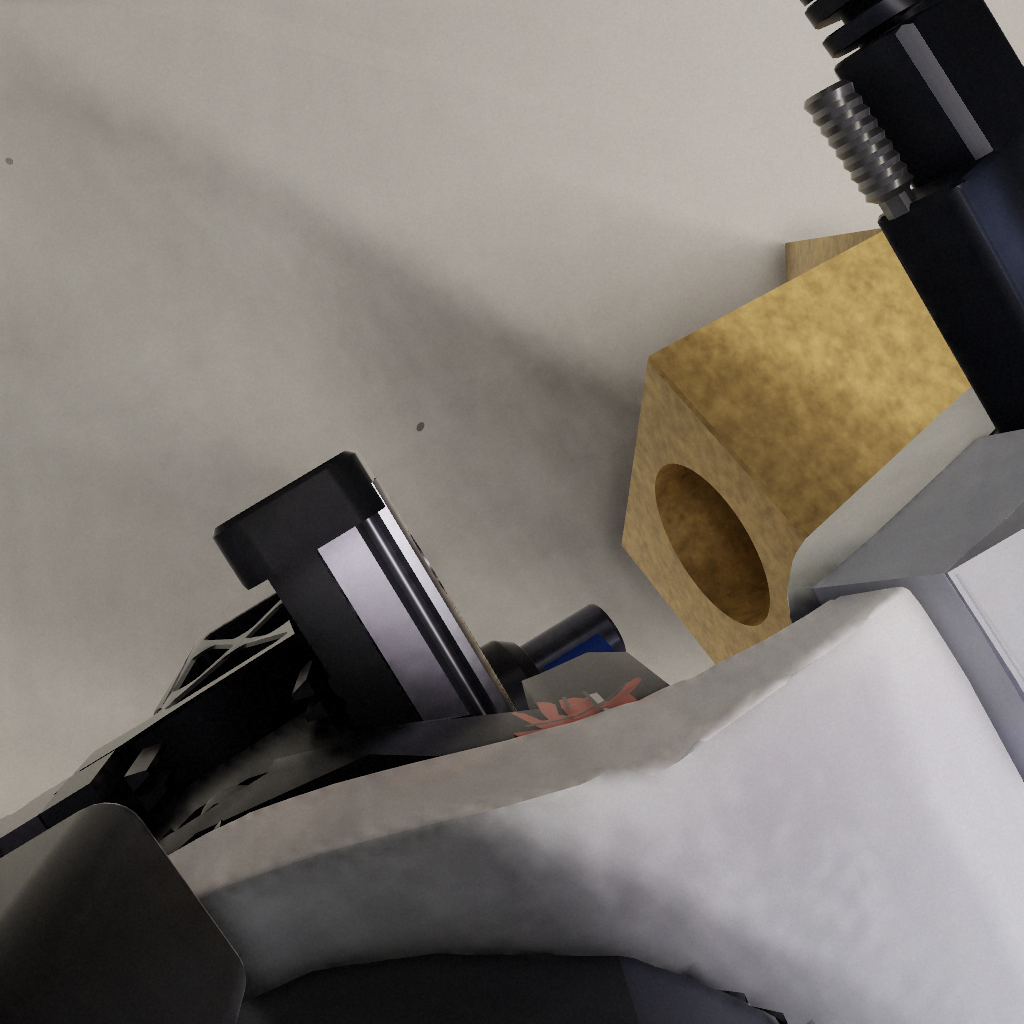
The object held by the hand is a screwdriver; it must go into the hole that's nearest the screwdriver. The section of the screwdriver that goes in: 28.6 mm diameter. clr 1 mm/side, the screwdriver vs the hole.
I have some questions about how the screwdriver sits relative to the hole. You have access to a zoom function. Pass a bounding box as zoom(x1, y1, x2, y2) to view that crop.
zoom(560, 380, 980, 800)
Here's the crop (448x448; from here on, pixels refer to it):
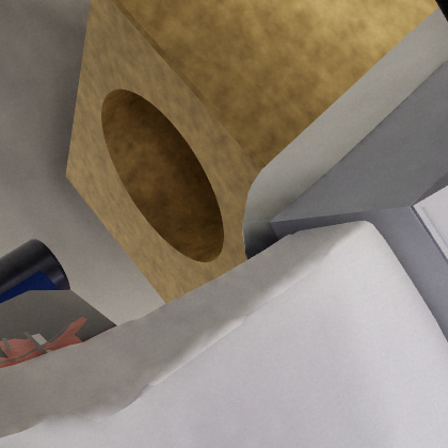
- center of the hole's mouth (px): (159, 176)
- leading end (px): (50, 267)
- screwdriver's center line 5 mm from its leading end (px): (23, 284)
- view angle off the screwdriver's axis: 73.1°
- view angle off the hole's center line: 67.1°
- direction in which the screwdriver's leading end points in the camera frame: [0.84, -0.48, 0.27]

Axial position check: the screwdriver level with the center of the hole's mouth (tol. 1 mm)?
no
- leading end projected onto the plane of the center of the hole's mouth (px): (174, 192)
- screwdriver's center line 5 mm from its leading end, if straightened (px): (22, 283)
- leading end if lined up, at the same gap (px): (37, 250)

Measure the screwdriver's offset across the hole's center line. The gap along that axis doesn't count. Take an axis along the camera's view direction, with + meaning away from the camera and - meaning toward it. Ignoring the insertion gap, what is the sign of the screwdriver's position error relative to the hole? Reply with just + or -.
-

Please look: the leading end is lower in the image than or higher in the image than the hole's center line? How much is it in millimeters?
lower, 3 mm

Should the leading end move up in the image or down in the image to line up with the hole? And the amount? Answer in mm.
up, 3 mm

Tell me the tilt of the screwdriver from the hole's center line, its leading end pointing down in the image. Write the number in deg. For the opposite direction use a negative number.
-0.7

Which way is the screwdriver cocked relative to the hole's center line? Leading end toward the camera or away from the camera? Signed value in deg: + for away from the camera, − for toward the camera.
0.7
